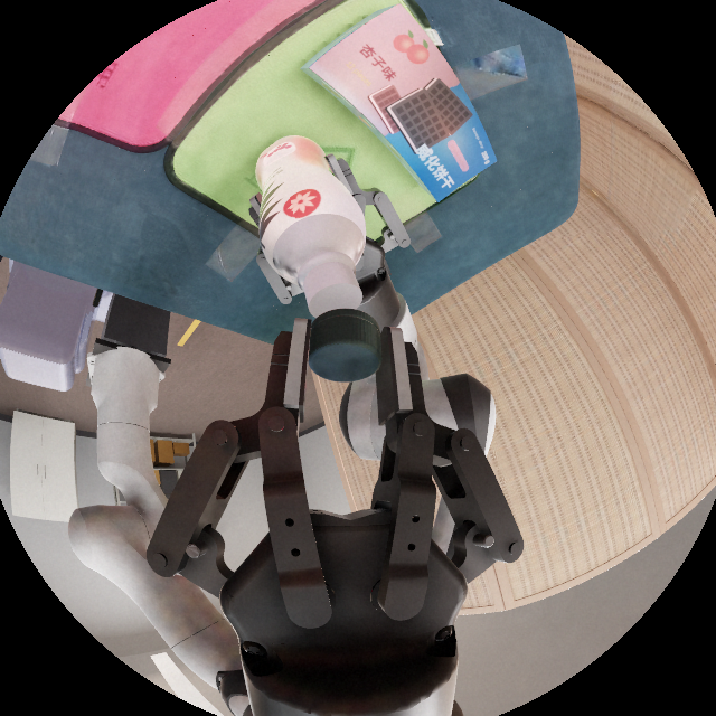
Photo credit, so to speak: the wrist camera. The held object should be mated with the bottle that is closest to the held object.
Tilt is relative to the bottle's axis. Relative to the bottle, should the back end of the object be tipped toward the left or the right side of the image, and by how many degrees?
Toward the right side, 13 degrees
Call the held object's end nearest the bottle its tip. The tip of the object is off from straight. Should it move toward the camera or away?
toward
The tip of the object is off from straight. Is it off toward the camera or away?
away
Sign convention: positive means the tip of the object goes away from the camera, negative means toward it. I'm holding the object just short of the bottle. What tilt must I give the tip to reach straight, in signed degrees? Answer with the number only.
-11
